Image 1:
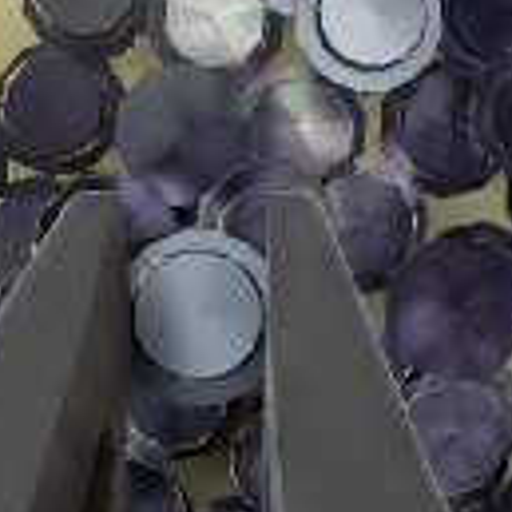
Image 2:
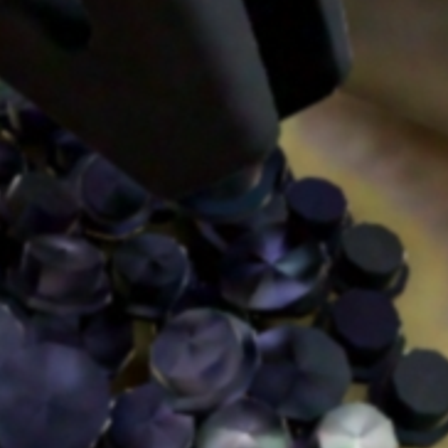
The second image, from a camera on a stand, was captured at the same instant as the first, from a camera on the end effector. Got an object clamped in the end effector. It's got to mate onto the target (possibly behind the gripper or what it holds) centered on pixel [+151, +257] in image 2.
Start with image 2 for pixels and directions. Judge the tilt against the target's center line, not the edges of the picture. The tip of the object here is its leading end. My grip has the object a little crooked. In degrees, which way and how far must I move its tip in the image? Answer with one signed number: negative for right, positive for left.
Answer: -6°
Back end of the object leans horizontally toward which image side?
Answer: Right
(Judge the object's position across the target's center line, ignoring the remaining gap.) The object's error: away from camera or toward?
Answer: Toward the camera.
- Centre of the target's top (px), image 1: (173, 398)
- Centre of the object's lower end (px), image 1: (199, 319)
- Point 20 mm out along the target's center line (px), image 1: (159, 431)
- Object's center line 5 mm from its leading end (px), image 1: (197, 315)
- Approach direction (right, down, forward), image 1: [0.10, -0.06, 0.99]
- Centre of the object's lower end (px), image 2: (208, 170)
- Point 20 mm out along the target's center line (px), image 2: (159, 133)
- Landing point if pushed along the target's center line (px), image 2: (187, 309)
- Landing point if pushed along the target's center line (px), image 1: (208, 301)
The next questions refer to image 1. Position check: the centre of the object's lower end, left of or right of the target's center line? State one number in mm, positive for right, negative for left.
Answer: 3
